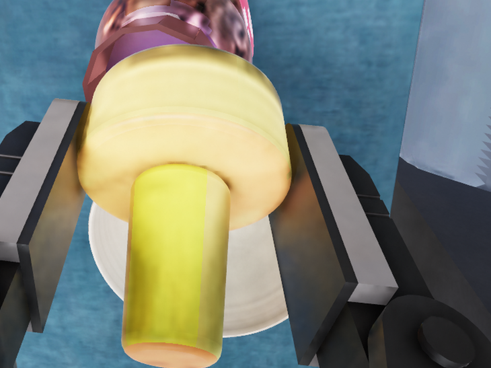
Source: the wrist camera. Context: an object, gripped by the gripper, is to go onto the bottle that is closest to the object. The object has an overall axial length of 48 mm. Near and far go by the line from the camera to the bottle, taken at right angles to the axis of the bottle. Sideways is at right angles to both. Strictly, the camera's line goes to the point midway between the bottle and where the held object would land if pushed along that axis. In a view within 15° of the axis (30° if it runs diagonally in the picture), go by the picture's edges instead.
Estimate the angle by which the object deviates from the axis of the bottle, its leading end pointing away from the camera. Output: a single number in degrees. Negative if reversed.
-22.7
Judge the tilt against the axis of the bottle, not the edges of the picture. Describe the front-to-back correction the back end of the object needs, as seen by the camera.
Leaning toward the camera
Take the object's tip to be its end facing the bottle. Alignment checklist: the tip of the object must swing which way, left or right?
right
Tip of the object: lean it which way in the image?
Right
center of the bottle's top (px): [150, 95]
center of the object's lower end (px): [185, 114]
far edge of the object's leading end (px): [150, 161]
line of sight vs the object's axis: 47.3°
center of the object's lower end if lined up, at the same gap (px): [141, 109]
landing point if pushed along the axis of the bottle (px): [190, 99]
